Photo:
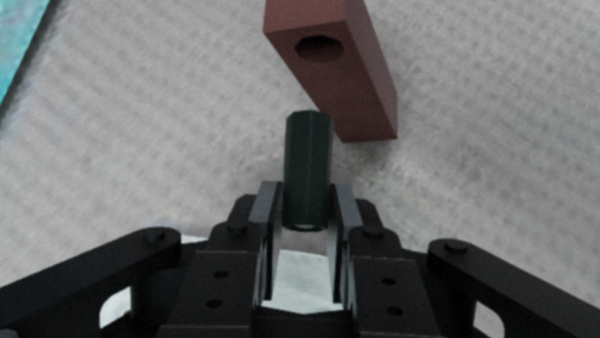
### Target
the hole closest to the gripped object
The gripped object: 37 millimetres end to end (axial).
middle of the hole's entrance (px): (319,49)
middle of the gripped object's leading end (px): (310,119)
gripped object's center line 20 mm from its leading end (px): (307,176)
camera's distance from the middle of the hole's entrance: 16.6 cm
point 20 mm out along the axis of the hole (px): (316,102)
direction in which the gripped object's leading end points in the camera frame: [0.05, -0.93, 0.37]
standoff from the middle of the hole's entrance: 23 mm
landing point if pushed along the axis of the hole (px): (313,59)
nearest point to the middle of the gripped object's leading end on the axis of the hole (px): (316,111)
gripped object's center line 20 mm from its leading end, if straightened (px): (306,176)

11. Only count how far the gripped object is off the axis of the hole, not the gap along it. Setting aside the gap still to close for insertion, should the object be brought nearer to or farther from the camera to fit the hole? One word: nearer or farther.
nearer
